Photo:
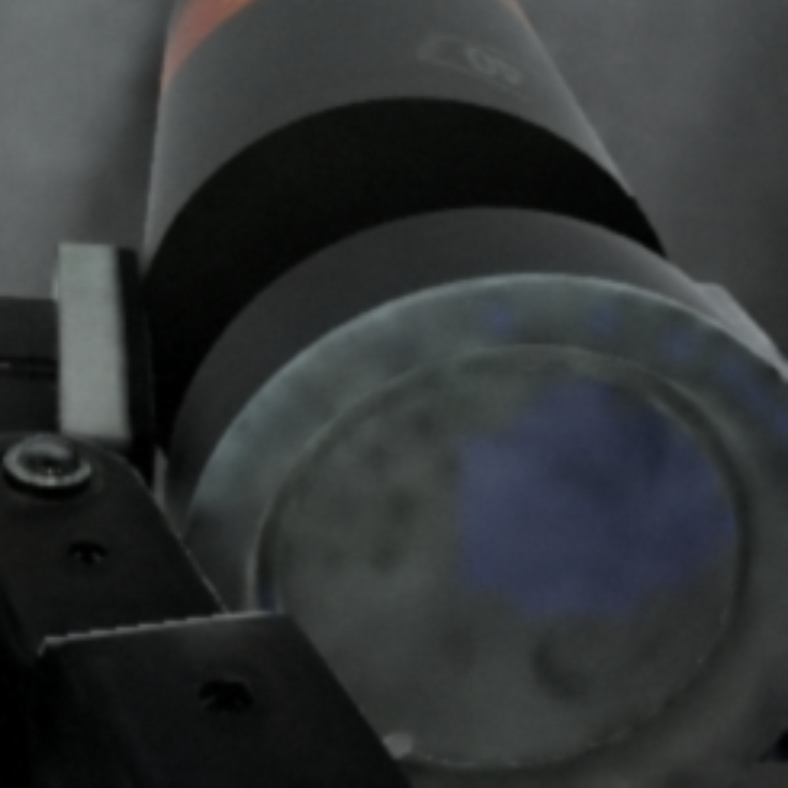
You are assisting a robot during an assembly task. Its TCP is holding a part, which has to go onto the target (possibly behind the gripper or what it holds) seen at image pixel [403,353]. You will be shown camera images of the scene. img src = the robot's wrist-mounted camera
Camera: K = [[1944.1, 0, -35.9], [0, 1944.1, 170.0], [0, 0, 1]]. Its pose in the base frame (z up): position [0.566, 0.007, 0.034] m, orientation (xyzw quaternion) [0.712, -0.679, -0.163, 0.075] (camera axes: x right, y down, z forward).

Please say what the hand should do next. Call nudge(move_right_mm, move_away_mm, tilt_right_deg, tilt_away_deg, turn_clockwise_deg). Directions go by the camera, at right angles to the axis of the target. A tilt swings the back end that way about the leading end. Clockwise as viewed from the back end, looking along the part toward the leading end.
nudge(-2.3, -2.7, -6, 0, 0)
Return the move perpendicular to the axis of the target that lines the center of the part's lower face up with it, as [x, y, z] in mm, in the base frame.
[1.9, 3.0, 0.0]
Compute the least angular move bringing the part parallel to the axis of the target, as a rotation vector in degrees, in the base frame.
[-6, -1, 0]
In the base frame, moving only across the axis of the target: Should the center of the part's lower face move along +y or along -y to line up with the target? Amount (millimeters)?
+y, 3 mm
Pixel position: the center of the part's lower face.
(467, 491)
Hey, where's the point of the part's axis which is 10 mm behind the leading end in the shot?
(501, 567)
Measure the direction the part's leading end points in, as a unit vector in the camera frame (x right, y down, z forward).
[0.03, -0.31, 0.95]
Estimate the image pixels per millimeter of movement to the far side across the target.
12.2
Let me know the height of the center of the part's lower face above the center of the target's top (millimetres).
17 mm
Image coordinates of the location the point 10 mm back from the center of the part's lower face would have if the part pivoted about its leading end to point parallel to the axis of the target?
(485, 569)
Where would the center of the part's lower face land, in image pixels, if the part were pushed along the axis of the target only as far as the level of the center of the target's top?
(440, 379)
